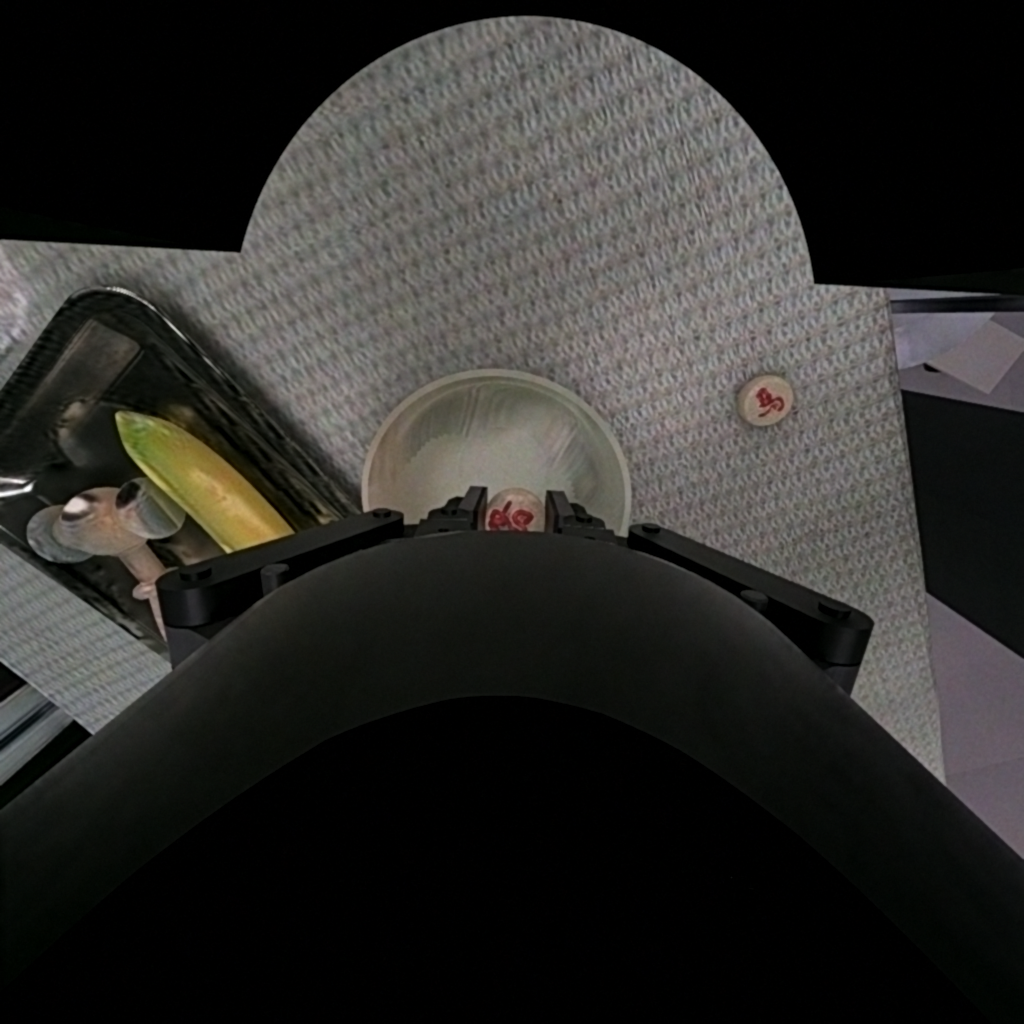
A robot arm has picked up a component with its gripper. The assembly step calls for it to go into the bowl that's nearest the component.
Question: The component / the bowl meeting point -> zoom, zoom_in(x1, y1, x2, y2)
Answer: zoom_in(260, 150, 820, 710)
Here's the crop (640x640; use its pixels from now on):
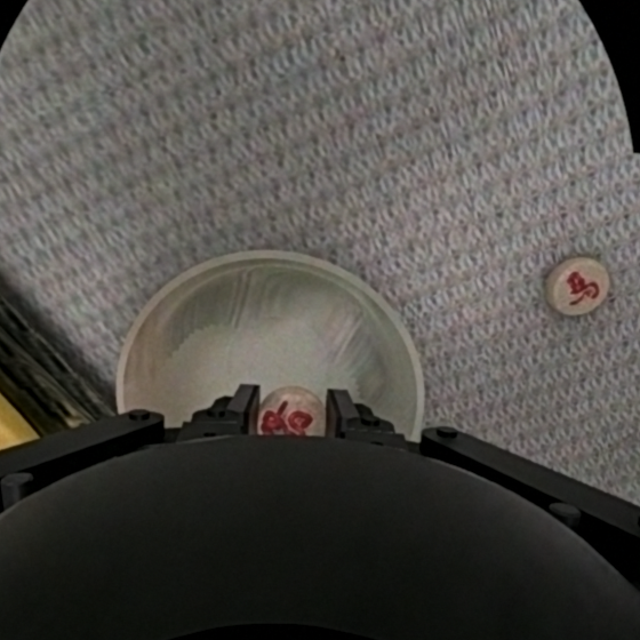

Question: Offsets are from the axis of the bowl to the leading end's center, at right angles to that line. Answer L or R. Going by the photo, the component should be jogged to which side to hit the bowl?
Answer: L

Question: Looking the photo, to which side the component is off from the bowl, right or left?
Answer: Right

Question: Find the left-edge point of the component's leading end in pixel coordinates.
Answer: x=258, y=412

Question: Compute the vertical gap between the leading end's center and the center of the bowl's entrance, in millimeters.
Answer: 15.7 mm

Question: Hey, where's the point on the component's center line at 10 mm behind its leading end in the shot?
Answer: x=291, y=426

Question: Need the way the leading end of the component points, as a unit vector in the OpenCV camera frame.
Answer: [0.02, -0.35, 0.94]

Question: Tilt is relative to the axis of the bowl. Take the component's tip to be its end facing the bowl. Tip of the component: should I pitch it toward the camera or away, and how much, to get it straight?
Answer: Toward, 4°

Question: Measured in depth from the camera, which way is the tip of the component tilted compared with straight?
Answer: Away from the camera

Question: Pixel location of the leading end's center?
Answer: x=291, y=416

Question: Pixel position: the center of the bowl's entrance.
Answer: x=269, y=410

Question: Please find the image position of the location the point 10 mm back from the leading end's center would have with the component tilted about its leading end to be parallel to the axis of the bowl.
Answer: x=291, y=428

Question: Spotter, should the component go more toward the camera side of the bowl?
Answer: No

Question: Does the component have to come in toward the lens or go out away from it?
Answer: out
